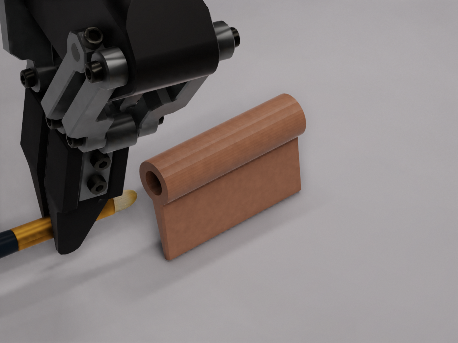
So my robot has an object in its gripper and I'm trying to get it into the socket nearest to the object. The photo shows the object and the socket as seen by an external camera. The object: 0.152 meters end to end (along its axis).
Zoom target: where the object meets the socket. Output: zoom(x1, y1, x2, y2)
zoom(100, 130, 200, 230)
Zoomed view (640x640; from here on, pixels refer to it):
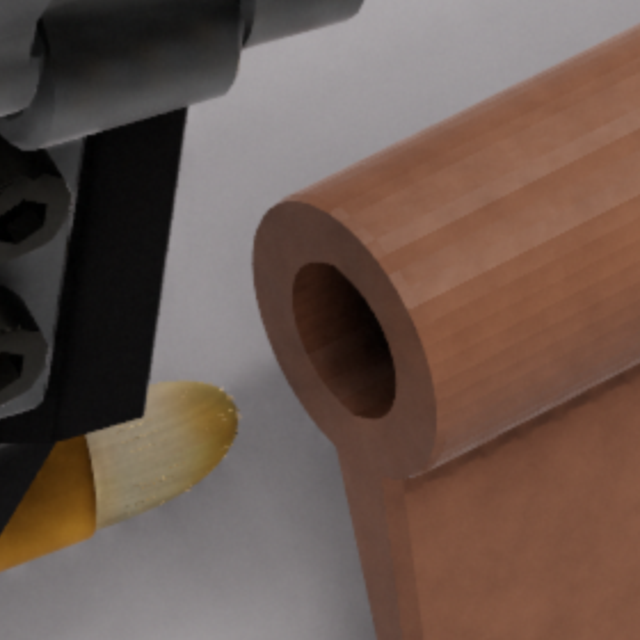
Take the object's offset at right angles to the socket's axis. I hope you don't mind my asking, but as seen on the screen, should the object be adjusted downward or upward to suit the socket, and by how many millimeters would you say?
Upward, 0.9 mm
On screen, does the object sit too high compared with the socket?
No
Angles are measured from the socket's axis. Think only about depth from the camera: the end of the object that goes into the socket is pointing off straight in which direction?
Toward the camera
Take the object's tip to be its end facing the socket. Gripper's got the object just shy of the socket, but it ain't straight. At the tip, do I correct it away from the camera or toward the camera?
Away
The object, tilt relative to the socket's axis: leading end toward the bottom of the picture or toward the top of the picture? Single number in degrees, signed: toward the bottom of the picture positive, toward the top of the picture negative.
+6
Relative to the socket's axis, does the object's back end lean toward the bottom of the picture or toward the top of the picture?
Up
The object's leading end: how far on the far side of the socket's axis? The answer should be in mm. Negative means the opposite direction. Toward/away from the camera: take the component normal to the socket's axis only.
+8.8
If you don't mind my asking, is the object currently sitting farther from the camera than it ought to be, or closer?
farther
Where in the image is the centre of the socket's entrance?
(343, 340)
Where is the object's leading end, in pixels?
(241, 411)
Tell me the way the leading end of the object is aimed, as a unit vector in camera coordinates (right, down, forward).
[0.85, -0.32, 0.43]
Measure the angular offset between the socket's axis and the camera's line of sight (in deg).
63 degrees
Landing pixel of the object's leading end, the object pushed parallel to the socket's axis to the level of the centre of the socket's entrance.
(280, 392)
